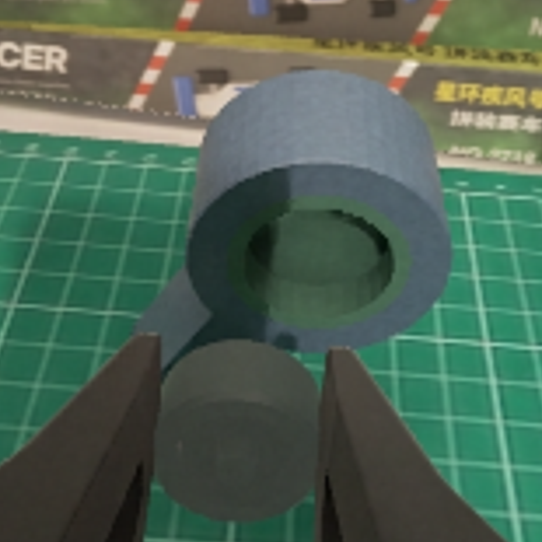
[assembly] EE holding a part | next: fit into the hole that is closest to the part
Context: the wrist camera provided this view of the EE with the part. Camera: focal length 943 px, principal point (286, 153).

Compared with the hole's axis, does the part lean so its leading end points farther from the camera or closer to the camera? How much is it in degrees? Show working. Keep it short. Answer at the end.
Leading end at (241, 401)
10 mm back along its center line: (236, 457)
If it were straight, that would be at (236, 468)
The difference has a component of 9.7 px closer to the camera
At about 4.89 px/mm, that's 9.7 / 4.89 = 2.0 mm
Its rear end leans asin(2.0 / 10) = 12° that way, so its leading end points farther from the camera
=> Farther, 12 degrees

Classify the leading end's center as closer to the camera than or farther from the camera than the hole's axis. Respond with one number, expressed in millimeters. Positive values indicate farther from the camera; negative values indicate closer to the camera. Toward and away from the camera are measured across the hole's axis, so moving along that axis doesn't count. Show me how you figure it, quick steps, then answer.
Leading end at (241, 401), hole at (318, 266)
Gap along the axis ≈ 29.0 mm
Pushed straight in, it lands at (251, 249)
Its miss has a component of 15.5 px closer to the camera
Scale that way ≈ 4.66 px/mm
Offset = 15.5 / 4.66 = 3.3 mm
=> -3.3
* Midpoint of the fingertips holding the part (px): (242, 378)
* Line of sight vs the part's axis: 41 degrees
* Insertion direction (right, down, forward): [0.02, -0.61, 0.79]
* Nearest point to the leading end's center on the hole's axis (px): (320, 419)
